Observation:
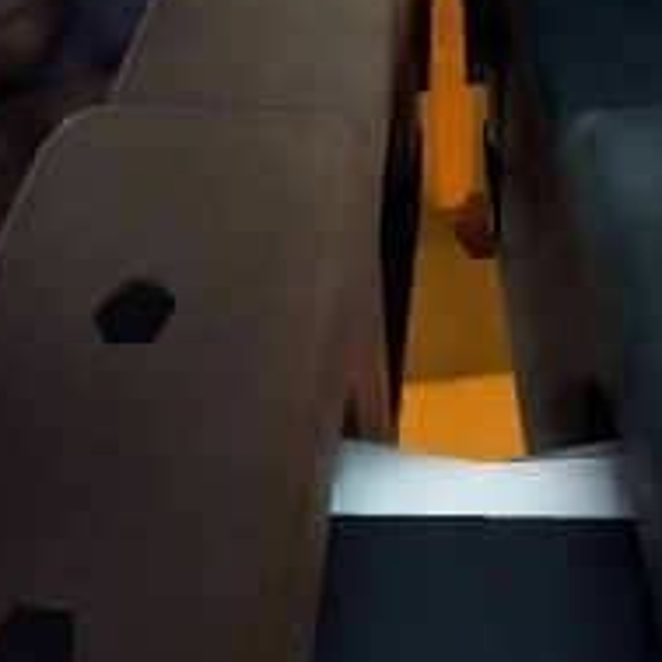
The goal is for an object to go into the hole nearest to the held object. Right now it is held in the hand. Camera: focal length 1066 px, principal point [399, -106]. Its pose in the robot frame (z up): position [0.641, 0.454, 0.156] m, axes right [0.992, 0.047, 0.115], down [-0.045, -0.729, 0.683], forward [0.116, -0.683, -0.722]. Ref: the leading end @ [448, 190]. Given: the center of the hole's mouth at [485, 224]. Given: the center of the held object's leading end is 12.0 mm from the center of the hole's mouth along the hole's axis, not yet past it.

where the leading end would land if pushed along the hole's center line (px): [442, 230]
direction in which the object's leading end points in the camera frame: [0.04, 0.71, 0.70]
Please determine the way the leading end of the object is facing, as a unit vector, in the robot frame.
[0.09, -1.00, -0.02]
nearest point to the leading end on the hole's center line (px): [493, 183]
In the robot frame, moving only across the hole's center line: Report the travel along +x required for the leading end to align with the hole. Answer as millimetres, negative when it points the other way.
7.1
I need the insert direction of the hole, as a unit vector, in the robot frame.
[0.00, -1.00, 0.00]
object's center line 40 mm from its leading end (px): [446, 28]
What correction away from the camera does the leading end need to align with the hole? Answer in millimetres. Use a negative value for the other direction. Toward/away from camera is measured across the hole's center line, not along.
2.7
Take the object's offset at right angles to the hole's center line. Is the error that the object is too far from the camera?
No
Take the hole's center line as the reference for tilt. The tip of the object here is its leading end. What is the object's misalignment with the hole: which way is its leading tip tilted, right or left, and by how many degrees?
Right, 5 degrees
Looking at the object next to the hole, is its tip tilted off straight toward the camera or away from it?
Its tip is tilted off away from the camera.
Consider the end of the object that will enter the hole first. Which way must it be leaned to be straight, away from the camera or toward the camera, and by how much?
Toward the camera, 3°
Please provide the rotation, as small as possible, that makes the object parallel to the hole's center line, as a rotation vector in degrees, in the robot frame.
[-1, 0, -5]
